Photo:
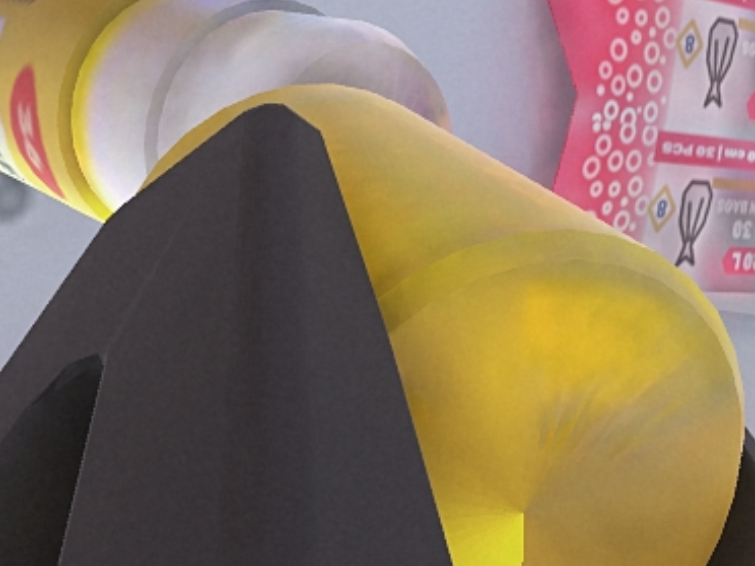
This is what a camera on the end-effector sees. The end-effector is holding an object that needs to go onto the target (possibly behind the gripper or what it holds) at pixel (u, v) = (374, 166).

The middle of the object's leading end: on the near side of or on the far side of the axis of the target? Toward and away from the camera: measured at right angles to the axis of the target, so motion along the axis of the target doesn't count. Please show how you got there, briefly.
Leading end at [303, 272], target at [374, 166]
Gap along the axis ≈ 3.8 mm
Pushed straight on, it lands at [272, 259]
Its miss has a component of 64.8 px to the near side
Scale that way ≈ 11.19 px/mm
Offset = 64.8 / 11.19 = 5.8 mm
Answer: near side
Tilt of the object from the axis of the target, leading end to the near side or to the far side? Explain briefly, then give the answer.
Leading end at [303, 272]
20 mm back along its center line: [434, 415]
If it were straight, that would be at [515, 365]
The difference has a component of 50.0 px to the near side
At about 13.27 px/mm, that's 50.0 / 13.27 = 3.8 mm
Its back end leans asin(3.8 / 20) = 11° that way, so its leading end points to the far side
Answer: far side
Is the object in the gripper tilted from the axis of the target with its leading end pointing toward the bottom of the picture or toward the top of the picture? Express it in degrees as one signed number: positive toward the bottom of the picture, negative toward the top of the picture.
-11
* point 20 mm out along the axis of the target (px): [580, 225]
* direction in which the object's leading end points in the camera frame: [-0.37, -0.25, 0.89]
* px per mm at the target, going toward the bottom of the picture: 13.7
